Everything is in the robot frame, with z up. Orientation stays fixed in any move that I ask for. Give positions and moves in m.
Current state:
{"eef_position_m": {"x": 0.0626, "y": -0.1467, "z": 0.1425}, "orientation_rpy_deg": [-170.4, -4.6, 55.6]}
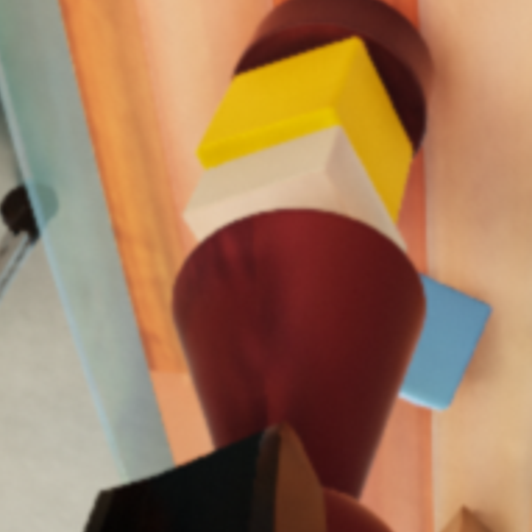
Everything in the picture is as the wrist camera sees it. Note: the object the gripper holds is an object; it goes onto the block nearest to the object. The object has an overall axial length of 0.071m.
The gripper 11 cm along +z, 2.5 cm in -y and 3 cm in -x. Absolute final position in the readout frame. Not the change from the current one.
{"x": 0.0326, "y": -0.1717, "z": 0.2525}
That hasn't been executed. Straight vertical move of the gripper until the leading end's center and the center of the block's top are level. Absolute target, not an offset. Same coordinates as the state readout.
{"x": 0.0626, "y": -0.1467, "z": 0.1242}
